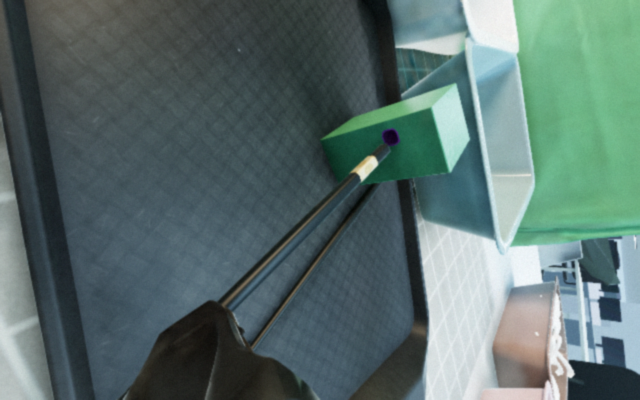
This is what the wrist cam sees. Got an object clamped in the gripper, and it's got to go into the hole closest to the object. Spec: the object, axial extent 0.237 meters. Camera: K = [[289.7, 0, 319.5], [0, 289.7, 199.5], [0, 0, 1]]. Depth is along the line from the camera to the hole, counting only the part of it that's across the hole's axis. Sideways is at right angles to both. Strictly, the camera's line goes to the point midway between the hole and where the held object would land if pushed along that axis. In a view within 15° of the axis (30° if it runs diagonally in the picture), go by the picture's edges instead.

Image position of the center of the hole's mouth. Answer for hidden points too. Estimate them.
(390, 137)
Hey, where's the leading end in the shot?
(385, 148)
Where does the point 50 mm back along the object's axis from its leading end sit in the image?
(342, 190)
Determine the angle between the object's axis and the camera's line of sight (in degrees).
38 deg
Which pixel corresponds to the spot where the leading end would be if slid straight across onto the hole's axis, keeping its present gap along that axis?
(381, 145)
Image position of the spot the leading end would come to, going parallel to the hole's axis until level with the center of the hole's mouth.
(393, 140)
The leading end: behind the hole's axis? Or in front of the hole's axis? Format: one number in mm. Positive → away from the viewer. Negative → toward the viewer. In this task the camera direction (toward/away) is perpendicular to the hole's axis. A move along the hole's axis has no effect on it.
-0.5
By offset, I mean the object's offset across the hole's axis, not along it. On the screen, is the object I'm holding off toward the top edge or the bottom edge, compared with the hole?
bottom
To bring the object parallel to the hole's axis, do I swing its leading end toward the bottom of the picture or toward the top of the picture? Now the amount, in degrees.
down, 1 deg
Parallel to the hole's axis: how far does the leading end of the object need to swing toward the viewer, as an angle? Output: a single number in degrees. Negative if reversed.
-5
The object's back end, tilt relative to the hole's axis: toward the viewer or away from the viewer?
away
